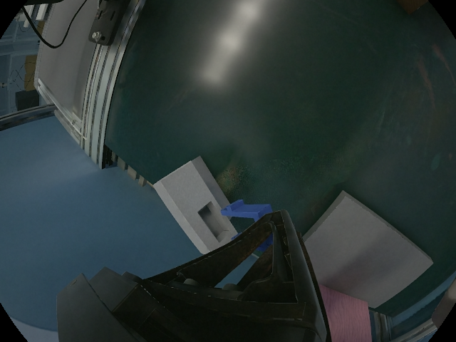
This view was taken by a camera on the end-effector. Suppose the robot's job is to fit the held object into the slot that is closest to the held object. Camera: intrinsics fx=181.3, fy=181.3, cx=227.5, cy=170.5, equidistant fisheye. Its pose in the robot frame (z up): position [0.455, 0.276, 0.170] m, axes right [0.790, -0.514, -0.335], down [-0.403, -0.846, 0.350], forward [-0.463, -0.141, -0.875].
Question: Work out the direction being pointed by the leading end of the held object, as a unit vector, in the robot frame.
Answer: [-0.88, 0.05, -0.46]
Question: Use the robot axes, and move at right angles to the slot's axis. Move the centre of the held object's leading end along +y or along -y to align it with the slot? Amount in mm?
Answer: +y, 7.9 mm
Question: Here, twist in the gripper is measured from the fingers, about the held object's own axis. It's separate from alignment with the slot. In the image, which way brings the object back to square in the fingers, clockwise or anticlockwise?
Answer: anticlockwise
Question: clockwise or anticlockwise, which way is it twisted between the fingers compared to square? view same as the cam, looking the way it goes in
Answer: clockwise
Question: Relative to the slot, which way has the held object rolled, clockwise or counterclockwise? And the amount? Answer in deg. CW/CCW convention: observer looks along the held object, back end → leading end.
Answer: clockwise, 12.8°
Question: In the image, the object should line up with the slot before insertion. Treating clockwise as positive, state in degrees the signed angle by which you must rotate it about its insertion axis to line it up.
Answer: -12.8°
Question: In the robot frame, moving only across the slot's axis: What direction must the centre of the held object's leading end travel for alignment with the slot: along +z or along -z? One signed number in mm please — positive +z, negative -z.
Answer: 6.8
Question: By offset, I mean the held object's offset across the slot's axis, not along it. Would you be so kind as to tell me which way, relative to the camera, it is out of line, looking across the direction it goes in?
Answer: Away from the camera
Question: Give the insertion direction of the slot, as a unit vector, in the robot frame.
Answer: [-0.91, 0.00, -0.42]
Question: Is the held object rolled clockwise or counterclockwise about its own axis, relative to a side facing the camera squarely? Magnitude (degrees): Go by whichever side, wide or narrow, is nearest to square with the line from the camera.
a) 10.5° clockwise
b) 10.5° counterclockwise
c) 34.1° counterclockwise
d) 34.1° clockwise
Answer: c
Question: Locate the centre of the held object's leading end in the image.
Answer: x=230, y=224
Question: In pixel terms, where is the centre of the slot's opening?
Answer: x=215, y=222
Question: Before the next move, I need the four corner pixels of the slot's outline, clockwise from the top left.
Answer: x=197, y=212, x=210, y=200, x=231, y=230, x=219, y=242
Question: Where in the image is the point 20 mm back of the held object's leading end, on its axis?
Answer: x=246, y=226
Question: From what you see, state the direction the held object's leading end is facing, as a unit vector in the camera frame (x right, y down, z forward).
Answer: [-0.57, 0.15, 0.81]
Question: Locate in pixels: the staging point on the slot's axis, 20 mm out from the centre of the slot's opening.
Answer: x=229, y=222
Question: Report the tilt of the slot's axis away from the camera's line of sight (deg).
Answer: 31.1°
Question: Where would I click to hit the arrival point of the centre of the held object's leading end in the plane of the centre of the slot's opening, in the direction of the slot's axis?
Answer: x=225, y=223
